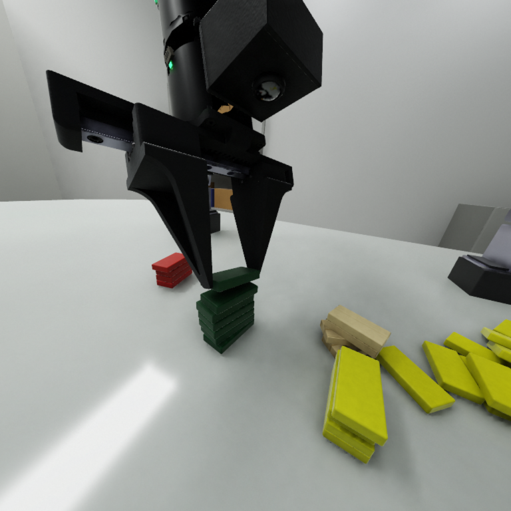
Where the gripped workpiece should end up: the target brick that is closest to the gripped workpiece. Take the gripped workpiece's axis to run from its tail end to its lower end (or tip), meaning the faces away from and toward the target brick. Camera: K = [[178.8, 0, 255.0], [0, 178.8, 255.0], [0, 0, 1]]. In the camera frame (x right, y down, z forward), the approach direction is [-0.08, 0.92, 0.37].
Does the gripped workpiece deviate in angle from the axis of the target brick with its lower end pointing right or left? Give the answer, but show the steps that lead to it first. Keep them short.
Lower end at x=232, y=281
10 mm back along its center line: x=231, y=269
If it were straight, that would be at x=232, y=270
The difference has a component of 0.8 px left
At about 1.33 px/mm, that's 0.8 / 1.33 = 0.6 mm
Its tail end leans asin(0.6 / 10) = 3° that way, so its lower end points right
Answer: Right
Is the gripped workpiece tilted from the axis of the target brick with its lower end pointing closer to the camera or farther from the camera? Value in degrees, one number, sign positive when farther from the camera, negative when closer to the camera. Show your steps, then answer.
If it were straight, the gripped workpiece would be seen about 59° from end-on
It's seen about 73° from end-on
Its tail end leans 73 - 59 = 14° farther from the camera, so its lower end points closer to the camera
Answer: -14
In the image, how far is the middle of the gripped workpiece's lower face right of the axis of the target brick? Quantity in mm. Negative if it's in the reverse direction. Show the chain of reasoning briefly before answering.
Lower end at x=232, y=281, target brick at x=231, y=289
Gap along the axis ≈ 7.1 mm
Pushed straight on, it lands at x=231, y=289
Its miss has a component of 0.8 px right
Scale that way ≈ 1.28 px/mm
Offset = 0.8 / 1.28 = 0.6 mm
Answer: +0.6
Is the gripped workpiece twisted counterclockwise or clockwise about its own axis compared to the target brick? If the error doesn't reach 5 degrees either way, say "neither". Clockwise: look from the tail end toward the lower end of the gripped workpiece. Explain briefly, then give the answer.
Across its lower end, its midline runs from x=209, y=288 to x=250, y=276
Matched to the target brick, that would run from x=208, y=288 to x=250, y=276
So it's rolled about 1° counterclockwise
Answer: neither
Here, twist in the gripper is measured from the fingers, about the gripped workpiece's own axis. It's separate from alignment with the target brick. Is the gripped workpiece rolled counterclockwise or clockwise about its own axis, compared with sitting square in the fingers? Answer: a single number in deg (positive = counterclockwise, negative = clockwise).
+6
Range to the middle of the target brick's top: 14.4 cm
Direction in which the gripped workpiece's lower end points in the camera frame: [0.00, 0.99, 0.16]
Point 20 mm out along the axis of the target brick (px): x=231, y=266
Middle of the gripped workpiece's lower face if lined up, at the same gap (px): x=231, y=281
